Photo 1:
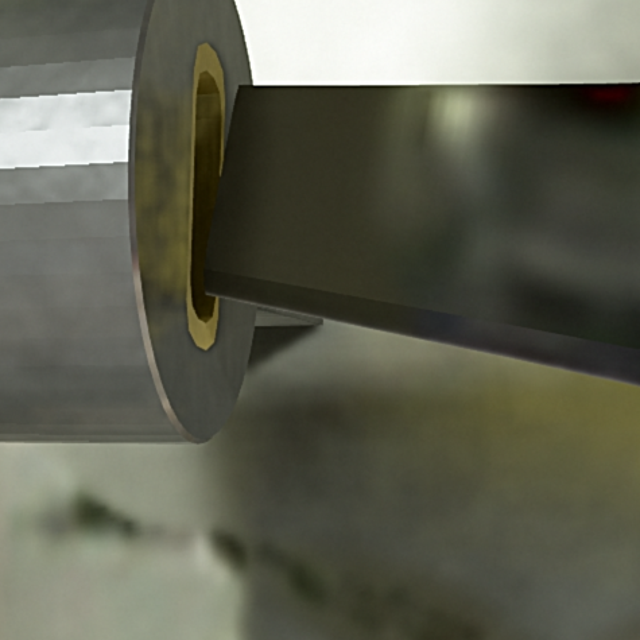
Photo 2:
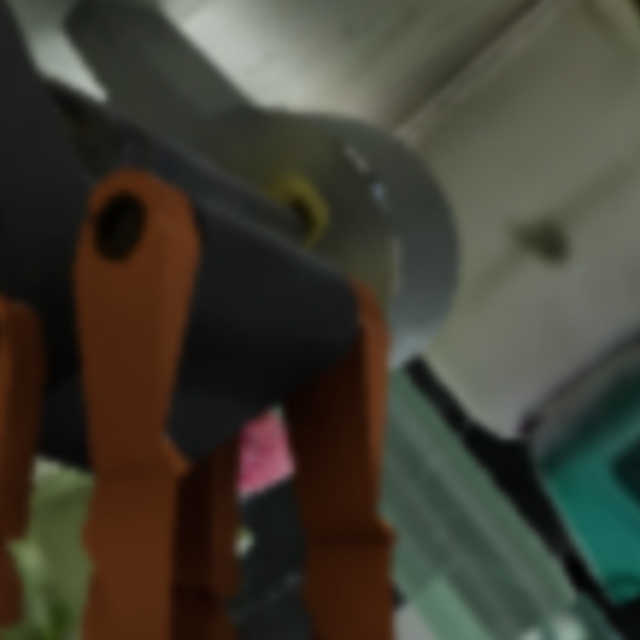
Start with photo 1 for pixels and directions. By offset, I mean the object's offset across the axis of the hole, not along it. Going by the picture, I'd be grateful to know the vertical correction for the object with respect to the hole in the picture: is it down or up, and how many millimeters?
Down, 0.8 mm

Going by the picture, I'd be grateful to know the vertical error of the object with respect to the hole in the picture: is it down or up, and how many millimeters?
Up, 0.8 mm

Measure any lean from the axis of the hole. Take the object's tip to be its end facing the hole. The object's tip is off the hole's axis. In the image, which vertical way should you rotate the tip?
Down

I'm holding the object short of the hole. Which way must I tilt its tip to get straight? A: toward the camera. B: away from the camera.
B

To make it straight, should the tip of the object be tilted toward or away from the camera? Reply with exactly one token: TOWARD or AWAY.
AWAY

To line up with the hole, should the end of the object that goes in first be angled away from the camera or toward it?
away
